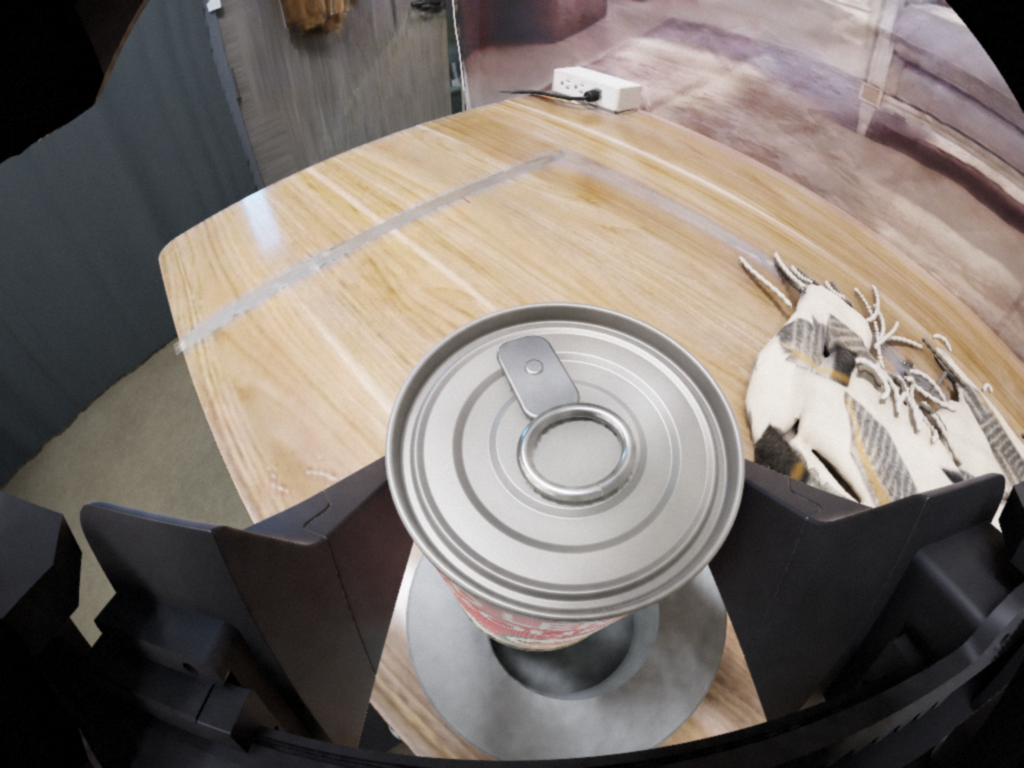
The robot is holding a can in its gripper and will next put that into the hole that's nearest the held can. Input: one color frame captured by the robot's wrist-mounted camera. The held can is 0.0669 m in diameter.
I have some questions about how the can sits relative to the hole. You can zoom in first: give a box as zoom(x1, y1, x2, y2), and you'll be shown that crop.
zoom(330, 338, 760, 768)
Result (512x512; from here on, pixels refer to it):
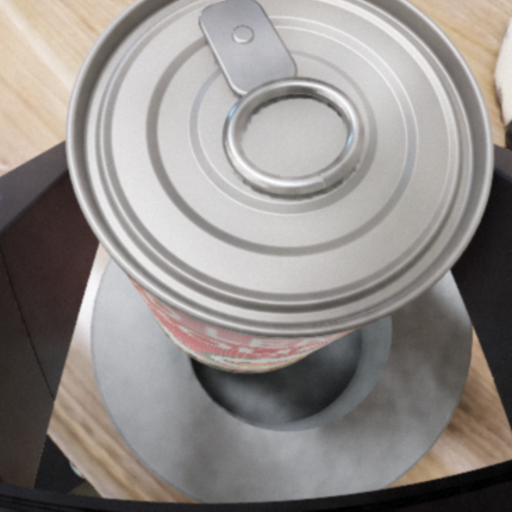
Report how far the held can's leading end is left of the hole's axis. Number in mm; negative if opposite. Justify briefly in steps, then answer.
Leading end at [248, 271], hole at [290, 329]
Gap along the axis ≈ 3.4 mm
Pushed straight in, it lands at [247, 273]
Its miss has a component of 41.2 px left
Scale that way ≈ 3.08 px/mm
Offset = 41.2 / 3.08 = 13.4 mm
Answer: 13.4
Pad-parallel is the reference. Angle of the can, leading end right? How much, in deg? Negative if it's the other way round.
-1
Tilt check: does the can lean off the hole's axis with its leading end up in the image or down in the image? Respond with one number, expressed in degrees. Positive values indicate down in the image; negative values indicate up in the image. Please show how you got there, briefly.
Leading end at [248, 271]
50 mm back along its center line: [261, 221]
If it were straight, that would be at [263, 225]
The difference has a component of 3.8 px up in the image
At about 3.99 px/mm, that's 3.8 / 3.99 = 1.0 mm
Its back end leans asin(1.0 / 50) = 1° that way, so its leading end points down in the image
Answer: 1
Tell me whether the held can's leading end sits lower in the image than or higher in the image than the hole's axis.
Higher
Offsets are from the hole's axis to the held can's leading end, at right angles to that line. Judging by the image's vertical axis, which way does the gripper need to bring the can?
Down
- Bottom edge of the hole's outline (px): [294, 431]
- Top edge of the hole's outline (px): [286, 231]
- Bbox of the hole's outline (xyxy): [184, 232, 391, 430]
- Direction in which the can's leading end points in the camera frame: [0.00, 0.61, 0.80]
